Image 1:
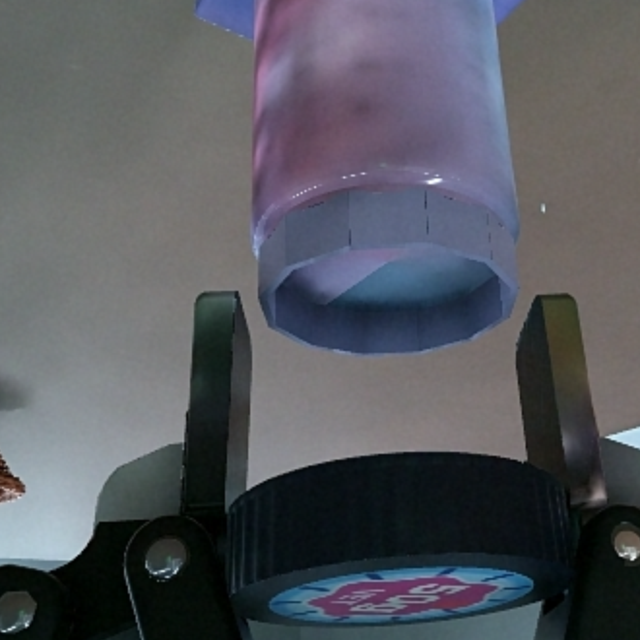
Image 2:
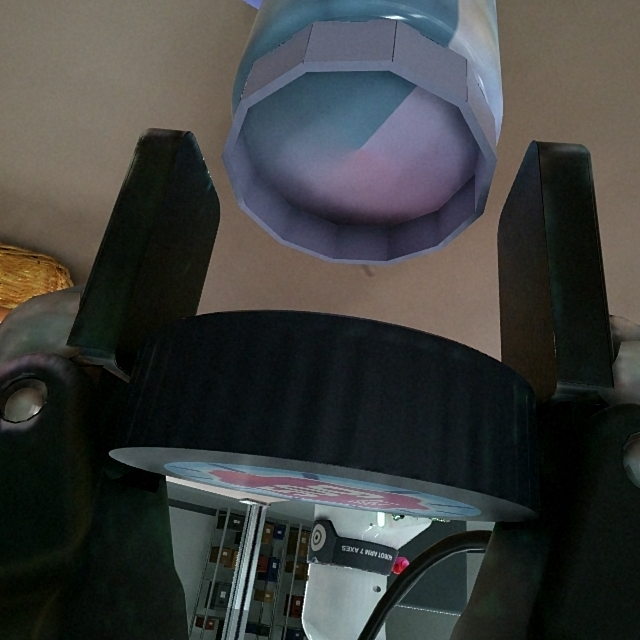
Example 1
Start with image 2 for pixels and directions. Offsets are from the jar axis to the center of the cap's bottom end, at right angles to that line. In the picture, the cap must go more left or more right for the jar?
More left

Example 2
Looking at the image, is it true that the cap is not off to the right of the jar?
No

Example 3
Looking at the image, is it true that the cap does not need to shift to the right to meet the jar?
Yes

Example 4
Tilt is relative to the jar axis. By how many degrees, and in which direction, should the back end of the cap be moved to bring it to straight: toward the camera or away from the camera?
6°, toward the camera

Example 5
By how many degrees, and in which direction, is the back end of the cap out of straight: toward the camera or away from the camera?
6°, away from the camera

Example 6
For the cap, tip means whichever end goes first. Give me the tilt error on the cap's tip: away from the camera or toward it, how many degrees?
Toward the camera, 6°

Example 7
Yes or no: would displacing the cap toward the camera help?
Yes
